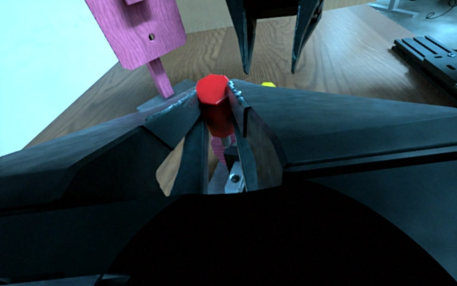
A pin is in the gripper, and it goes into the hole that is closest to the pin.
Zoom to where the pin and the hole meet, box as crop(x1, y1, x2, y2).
crop(180, 90, 290, 200)
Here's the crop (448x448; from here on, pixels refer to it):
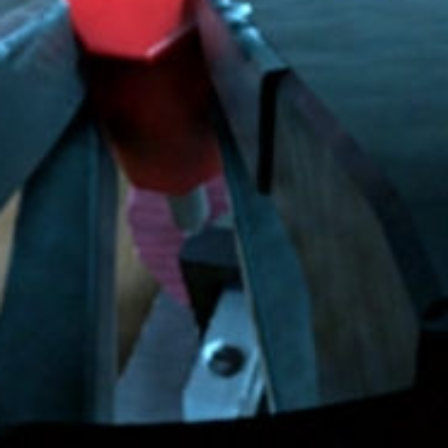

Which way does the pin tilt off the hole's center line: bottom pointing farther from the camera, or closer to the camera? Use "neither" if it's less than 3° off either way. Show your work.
If it were straight, the pin would be seen about 45° from end-on
It's seen about 24° from end-on
Its top leans 45 - 24 = 21° closer to the camera, so its bottom points farther from the camera
=> Farther

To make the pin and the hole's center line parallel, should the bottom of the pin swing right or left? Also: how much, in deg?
0°
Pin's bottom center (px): [193, 228]
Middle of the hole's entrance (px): [225, 358]
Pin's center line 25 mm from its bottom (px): [175, 152]
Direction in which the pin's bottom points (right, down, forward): [0.09, 0.41, 0.91]
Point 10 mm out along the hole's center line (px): [217, 326]
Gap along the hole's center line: 36.1 mm
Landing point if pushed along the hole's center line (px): [227, 360]
